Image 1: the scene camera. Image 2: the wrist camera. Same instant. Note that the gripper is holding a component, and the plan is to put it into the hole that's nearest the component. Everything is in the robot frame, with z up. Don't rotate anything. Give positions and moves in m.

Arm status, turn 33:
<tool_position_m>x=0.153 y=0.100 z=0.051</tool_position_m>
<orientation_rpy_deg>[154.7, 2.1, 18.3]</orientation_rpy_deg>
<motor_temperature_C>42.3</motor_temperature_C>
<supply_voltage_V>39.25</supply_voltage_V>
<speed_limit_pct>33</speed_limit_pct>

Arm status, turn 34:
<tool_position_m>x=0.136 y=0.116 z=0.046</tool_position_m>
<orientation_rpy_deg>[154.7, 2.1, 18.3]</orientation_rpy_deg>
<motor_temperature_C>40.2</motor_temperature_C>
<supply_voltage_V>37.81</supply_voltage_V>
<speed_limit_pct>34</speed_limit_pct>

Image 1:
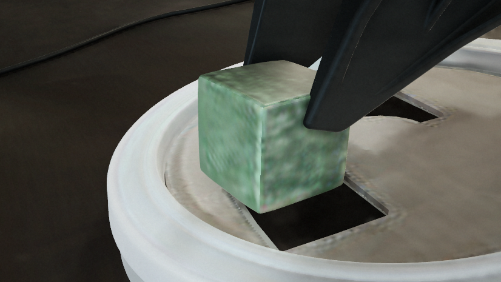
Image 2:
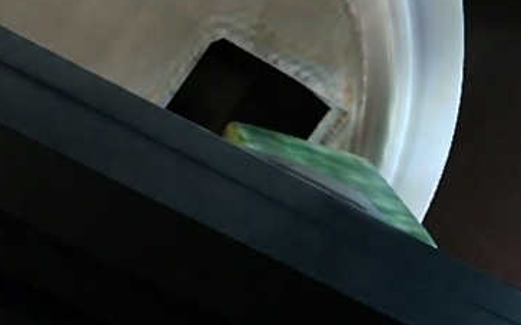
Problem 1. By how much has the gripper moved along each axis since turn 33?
x=-0.017 y=0.016 z=-0.005
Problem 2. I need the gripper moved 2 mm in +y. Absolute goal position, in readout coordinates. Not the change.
x=0.136 y=0.118 z=0.046
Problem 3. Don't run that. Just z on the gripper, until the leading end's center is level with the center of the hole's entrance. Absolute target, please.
x=0.136 y=0.116 z=0.038
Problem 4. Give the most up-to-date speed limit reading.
34%
